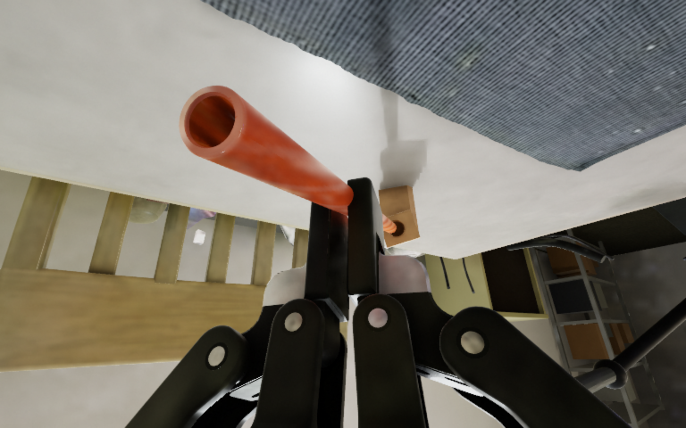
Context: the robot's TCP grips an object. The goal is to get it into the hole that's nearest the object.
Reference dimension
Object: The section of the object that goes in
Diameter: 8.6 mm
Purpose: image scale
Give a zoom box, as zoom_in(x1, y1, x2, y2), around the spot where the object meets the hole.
zoom_in(320, 170, 420, 270)
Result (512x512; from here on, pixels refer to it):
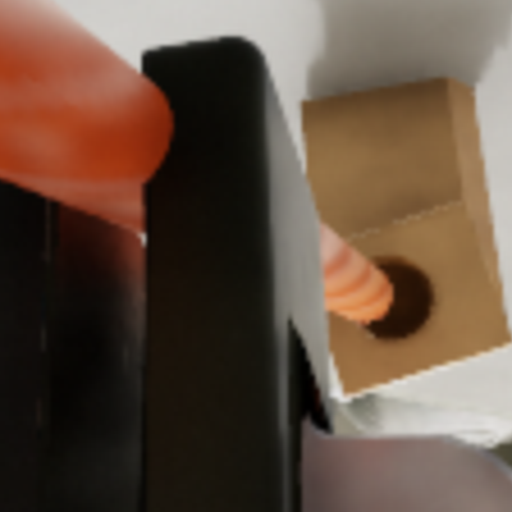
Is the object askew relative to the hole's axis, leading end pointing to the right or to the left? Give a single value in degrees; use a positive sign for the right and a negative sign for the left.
1
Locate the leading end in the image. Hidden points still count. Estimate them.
[364, 294]
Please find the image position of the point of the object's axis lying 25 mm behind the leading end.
[348, 284]
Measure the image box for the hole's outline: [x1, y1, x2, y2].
[346, 254, 433, 340]
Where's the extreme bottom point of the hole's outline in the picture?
[390, 340]
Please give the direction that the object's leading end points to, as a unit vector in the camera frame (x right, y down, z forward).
[0.24, 0.10, 0.97]
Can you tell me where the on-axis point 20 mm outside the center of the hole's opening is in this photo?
[382, 291]
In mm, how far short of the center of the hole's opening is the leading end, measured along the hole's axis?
Hard to tell when looking along the axis: roughly 0 to 7 mm. A side view would settle it.
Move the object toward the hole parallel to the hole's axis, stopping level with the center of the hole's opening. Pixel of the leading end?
[365, 294]
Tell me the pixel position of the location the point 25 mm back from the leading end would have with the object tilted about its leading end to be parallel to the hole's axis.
[353, 286]
